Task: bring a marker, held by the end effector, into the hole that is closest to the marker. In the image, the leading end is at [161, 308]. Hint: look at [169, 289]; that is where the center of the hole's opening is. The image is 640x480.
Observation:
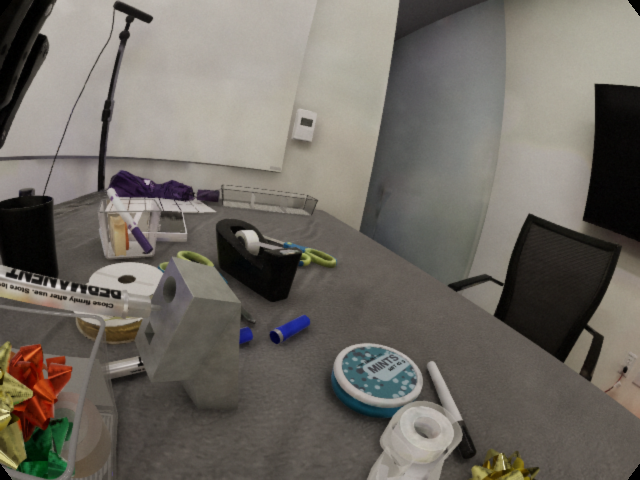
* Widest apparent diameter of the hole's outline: 27 px
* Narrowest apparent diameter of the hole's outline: 13 px
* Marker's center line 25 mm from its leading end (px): [117, 303]
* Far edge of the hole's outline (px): [163, 289]
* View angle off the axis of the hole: 61°
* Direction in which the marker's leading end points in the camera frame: [0.54, 0.23, 0.81]
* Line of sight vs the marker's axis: 66°
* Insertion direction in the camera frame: [0.48, 0.26, 0.84]
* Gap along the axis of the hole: 1.9 mm
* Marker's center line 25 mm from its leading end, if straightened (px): [118, 302]
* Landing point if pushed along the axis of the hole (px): [164, 308]
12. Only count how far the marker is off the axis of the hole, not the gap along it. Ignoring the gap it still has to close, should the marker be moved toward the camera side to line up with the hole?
Yes
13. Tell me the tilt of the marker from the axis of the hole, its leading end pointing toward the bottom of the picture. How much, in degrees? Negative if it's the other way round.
-1
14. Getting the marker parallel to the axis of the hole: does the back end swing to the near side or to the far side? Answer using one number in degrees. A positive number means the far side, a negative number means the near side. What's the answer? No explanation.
-4
